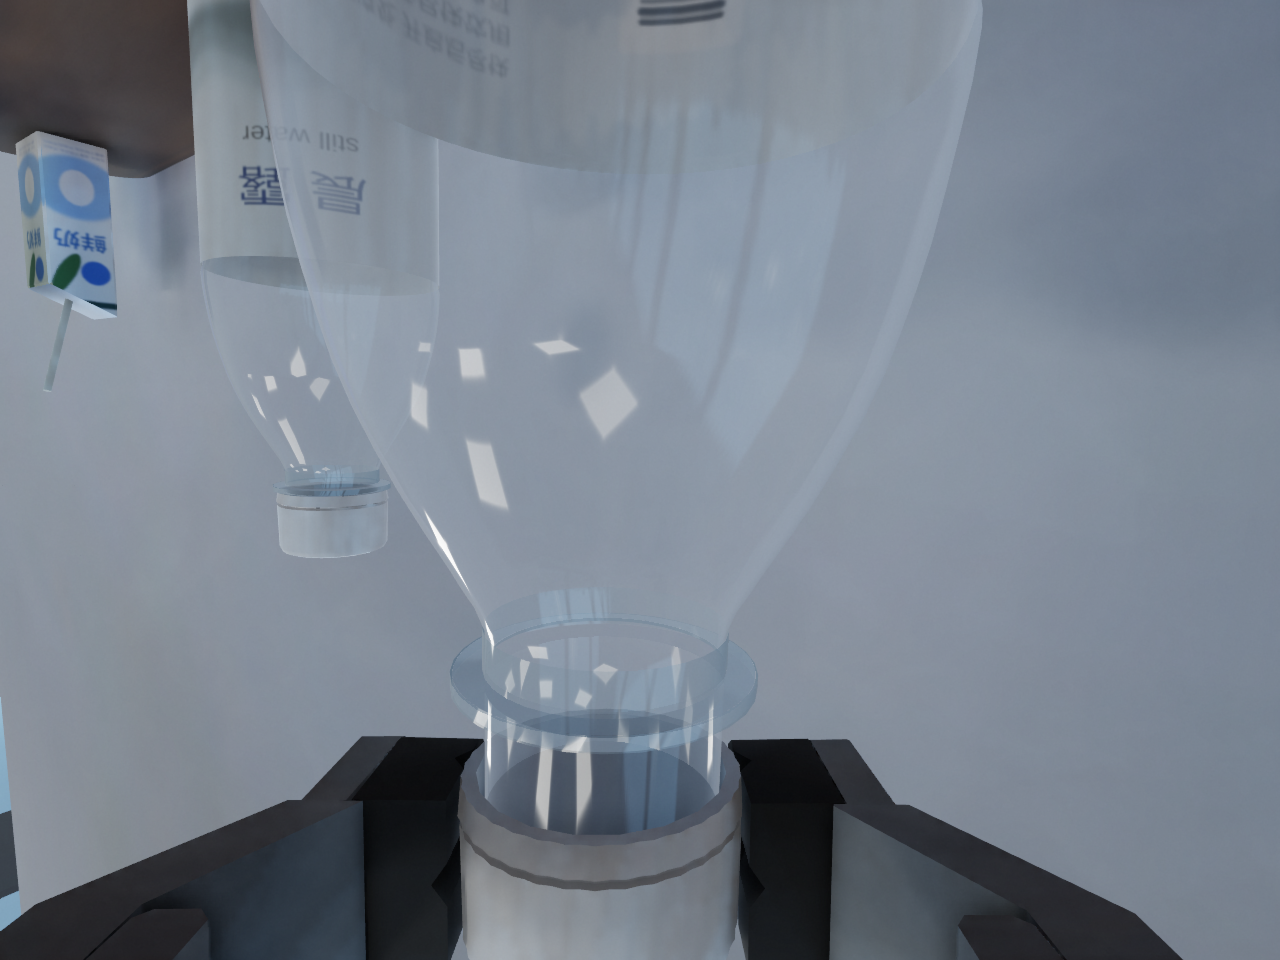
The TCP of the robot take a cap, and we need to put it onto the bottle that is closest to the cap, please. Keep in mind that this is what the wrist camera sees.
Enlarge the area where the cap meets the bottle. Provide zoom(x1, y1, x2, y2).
zoom(400, 370, 990, 960)
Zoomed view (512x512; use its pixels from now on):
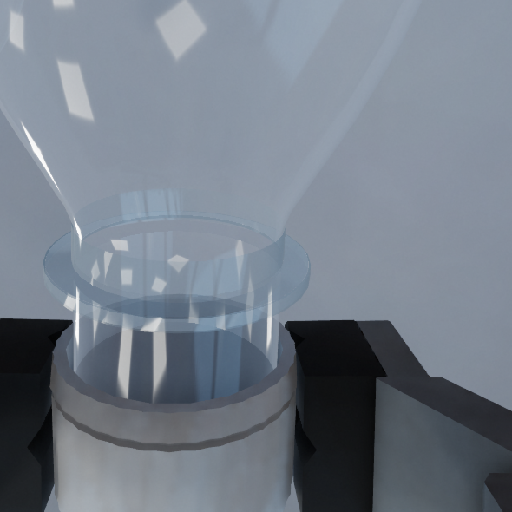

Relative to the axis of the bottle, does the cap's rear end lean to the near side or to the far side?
near side

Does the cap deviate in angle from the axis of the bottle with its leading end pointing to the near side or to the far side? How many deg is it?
4.1° to the far side

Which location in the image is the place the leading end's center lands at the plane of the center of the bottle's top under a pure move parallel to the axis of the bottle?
[177, 268]

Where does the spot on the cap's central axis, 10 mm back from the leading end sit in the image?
[175, 416]

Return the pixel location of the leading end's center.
[175, 341]

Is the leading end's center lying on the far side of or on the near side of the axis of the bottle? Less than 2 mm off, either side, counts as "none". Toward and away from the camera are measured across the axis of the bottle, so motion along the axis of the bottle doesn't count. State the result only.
none

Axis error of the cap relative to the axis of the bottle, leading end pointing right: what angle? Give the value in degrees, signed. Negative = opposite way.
-1.0

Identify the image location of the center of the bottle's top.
[178, 268]
